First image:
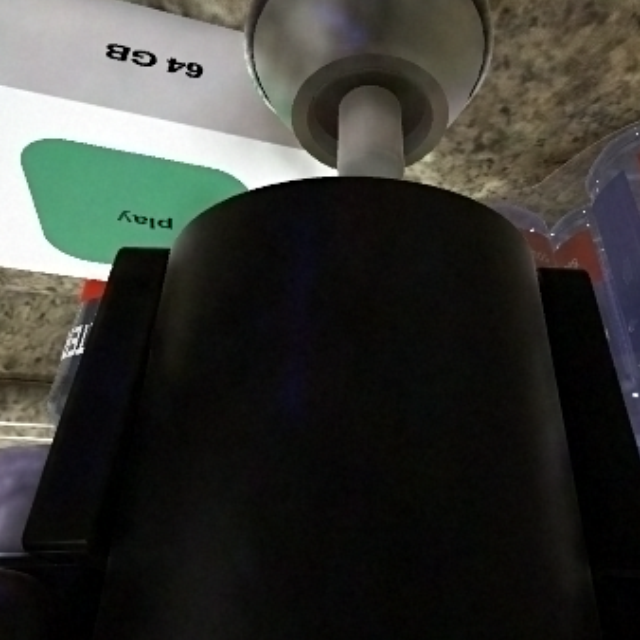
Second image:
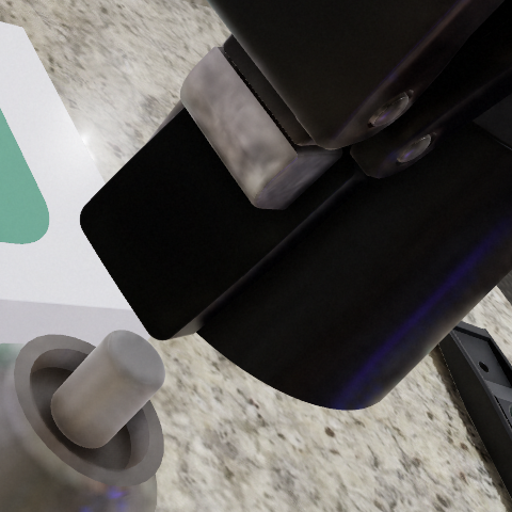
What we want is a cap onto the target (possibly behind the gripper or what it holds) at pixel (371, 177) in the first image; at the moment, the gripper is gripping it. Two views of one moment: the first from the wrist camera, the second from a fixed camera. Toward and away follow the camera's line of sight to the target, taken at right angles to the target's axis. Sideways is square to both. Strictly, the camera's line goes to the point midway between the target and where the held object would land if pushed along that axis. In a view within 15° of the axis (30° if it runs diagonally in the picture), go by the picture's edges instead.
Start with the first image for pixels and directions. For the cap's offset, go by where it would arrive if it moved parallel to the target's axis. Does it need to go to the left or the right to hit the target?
right

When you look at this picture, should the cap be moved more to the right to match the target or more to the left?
right

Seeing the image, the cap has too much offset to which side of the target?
The left

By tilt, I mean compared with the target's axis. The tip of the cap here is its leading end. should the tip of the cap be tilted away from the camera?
yes

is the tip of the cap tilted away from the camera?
no

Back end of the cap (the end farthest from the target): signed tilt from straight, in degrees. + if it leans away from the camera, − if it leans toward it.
3°

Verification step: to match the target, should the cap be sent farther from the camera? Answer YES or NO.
YES

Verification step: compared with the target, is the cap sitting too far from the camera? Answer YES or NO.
NO
